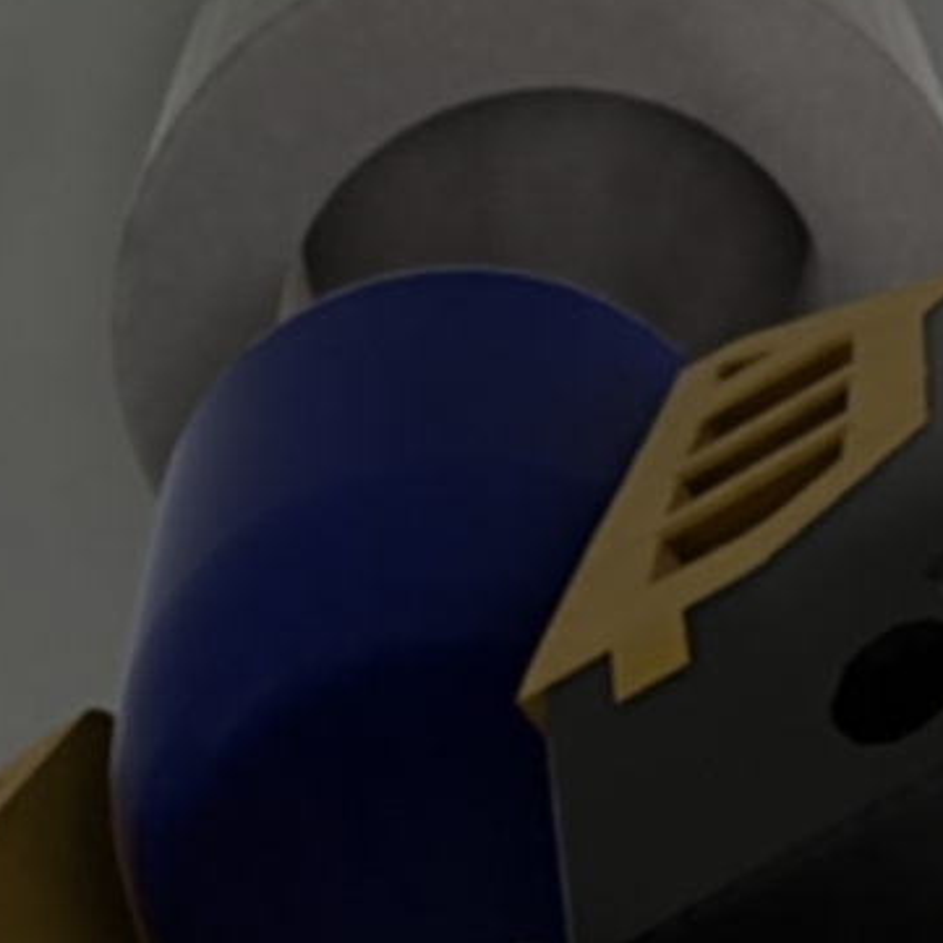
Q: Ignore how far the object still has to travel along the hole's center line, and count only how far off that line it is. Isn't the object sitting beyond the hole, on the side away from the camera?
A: Yes
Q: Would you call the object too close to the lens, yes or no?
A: No
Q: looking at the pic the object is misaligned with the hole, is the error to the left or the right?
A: to the left
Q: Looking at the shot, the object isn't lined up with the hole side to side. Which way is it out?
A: Left
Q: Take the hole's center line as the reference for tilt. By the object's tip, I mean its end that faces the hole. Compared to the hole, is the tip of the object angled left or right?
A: Left.
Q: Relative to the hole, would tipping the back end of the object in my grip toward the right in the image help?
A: No
